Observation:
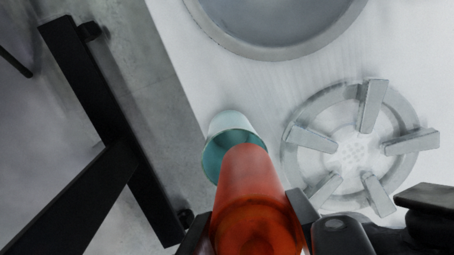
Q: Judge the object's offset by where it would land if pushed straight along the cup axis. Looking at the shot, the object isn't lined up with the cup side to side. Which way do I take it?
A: Left
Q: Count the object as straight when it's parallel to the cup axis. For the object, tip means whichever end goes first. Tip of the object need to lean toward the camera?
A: Yes
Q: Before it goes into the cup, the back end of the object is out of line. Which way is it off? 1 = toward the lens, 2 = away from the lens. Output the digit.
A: 1
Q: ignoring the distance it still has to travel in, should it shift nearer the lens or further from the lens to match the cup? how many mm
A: nearer the lens, 3.5 mm
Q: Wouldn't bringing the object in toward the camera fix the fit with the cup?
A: Yes
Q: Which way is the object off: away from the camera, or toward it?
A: away
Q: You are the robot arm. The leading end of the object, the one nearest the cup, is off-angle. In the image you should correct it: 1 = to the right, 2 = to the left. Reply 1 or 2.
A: 2
